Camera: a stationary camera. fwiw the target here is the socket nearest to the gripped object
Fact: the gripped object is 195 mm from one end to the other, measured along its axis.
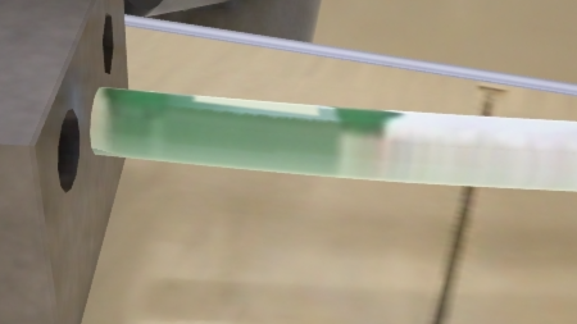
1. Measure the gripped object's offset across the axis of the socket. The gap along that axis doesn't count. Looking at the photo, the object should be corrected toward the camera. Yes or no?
Yes
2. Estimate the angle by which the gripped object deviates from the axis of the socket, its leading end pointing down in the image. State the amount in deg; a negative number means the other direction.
-1
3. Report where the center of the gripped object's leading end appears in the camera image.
(97, 120)
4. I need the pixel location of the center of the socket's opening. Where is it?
(69, 151)
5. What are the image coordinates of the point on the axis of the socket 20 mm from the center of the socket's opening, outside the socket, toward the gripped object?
(219, 159)
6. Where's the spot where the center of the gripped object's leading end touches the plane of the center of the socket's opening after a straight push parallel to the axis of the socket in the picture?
(75, 119)
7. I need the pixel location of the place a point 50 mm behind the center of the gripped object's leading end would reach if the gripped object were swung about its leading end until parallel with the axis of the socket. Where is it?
(462, 141)
